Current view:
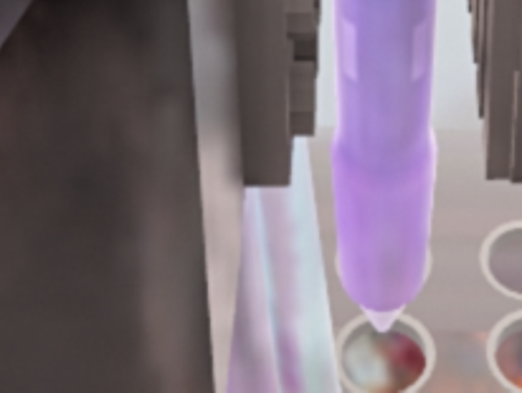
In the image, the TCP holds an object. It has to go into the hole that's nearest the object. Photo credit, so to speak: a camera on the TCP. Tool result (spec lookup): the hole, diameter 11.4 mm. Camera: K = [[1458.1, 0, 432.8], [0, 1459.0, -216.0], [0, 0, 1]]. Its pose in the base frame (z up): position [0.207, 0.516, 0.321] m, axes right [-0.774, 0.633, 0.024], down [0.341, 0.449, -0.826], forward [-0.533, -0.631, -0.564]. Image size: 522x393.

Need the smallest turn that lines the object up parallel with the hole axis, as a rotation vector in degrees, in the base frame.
[9, -7, 0]
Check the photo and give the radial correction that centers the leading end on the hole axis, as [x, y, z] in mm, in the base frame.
[-2.1, -2.3, 0.0]
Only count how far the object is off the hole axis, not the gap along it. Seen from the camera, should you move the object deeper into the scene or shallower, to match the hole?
Deeper
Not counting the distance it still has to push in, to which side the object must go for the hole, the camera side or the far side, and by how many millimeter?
To the far side, 3.1 mm.
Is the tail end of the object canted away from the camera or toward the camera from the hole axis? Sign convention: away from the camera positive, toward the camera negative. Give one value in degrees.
-11
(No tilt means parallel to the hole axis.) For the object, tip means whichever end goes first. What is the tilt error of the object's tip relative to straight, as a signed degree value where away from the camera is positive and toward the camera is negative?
+11°
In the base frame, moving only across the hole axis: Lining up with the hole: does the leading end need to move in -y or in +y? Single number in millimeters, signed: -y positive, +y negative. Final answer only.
2.3
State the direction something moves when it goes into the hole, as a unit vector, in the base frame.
[0.00, 0.00, -1.00]
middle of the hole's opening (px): [383, 354]
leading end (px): [382, 327]
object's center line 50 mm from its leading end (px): [384, 117]
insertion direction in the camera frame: [-0.02, 0.83, 0.56]
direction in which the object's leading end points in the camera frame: [-0.03, 0.70, 0.71]
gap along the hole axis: 10.2 mm
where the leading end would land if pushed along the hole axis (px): [382, 375]
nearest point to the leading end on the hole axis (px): [384, 306]
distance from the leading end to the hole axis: 3.1 mm
